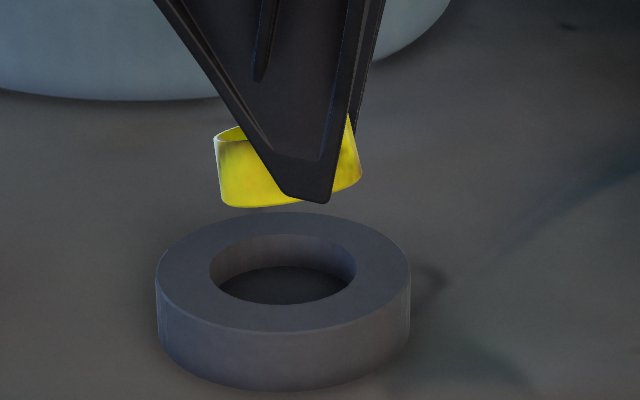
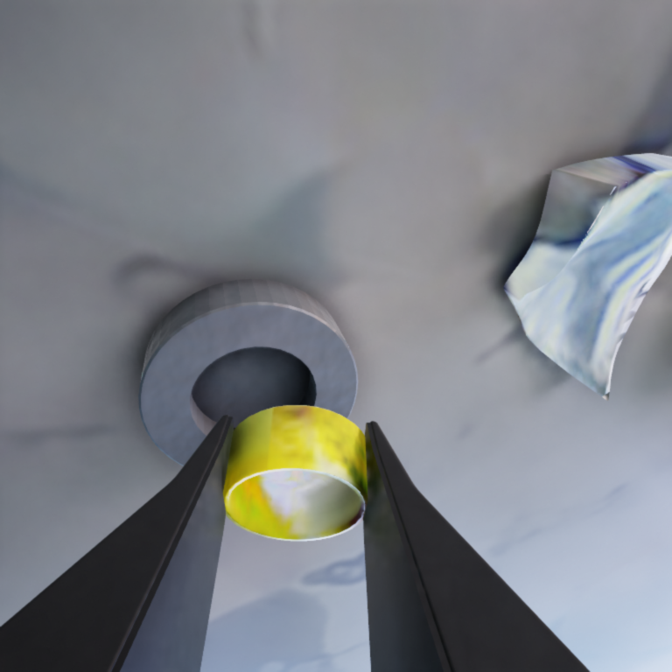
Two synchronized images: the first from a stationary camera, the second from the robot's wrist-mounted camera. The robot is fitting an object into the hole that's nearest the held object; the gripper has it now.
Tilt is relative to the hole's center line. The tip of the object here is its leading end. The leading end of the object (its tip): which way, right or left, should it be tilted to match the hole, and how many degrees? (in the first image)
Left, 9.5°
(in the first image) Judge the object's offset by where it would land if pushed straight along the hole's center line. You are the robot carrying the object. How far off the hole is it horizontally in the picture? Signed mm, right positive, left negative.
+3.2 mm
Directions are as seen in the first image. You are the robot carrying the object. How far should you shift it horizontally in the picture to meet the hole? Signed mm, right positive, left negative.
-3.2 mm
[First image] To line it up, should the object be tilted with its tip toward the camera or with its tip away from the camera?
Tilt it 15.4° with its tip away from the camera.
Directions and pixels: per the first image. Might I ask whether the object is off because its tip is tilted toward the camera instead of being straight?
Yes
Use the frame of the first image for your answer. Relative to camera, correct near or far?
Far
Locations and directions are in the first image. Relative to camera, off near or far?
Near
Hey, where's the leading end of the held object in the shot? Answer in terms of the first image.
(292, 189)
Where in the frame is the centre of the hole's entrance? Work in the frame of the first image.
(282, 268)
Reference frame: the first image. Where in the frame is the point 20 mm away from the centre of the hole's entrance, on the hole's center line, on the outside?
(281, 204)
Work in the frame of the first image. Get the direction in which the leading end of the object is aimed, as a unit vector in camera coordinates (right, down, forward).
[0.18, 0.96, 0.19]
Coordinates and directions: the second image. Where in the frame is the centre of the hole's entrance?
(255, 400)
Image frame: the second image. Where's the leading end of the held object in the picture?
(299, 447)
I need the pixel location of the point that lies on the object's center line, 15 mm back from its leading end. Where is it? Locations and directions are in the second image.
(296, 497)
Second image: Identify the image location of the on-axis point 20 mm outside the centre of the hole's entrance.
(262, 441)
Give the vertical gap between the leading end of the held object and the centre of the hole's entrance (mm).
29.4 mm
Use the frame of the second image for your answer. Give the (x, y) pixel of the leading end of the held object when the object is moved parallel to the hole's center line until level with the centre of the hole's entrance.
(282, 386)
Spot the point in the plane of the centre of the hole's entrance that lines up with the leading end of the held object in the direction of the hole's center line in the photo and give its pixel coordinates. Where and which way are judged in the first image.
(294, 284)
